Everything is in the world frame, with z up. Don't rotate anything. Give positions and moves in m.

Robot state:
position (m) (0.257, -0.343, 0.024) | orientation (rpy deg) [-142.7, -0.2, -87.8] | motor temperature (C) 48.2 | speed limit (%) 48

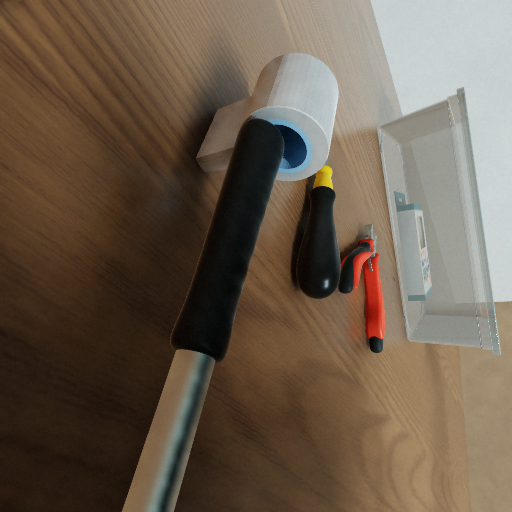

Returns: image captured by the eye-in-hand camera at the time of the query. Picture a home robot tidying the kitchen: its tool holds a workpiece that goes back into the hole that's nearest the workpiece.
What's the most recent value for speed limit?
48%
